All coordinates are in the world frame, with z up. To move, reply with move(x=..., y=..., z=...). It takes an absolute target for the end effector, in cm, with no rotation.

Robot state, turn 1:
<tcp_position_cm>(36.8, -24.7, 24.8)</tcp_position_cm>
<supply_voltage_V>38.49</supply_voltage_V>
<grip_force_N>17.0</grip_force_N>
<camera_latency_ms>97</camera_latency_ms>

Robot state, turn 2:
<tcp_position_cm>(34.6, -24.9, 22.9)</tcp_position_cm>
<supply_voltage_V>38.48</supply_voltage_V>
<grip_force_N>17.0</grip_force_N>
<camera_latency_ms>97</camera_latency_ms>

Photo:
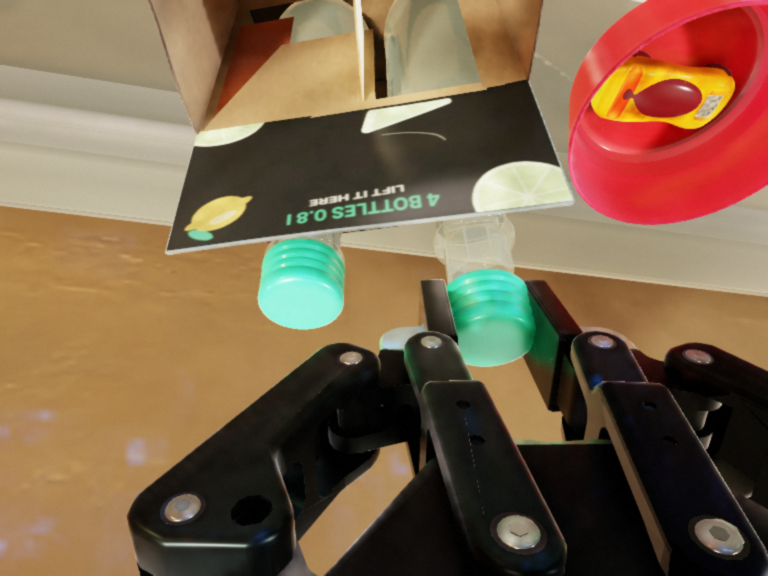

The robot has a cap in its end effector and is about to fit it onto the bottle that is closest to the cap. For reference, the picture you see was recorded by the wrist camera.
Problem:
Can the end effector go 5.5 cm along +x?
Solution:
move(x=40.1, y=-24.9, z=22.9)

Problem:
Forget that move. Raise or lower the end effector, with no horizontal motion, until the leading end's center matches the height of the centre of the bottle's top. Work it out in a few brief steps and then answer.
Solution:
Now at (34.6, -24.9, 22.9)
Move by (0.0, 0.0, -0.4)
x: 34.6 + 0.0 = 34.6
y: -24.9 + 0.0 = -24.9
z: 22.9 - 0.4 = 22.5
So: move(x=34.6, y=-24.9, z=22.5)
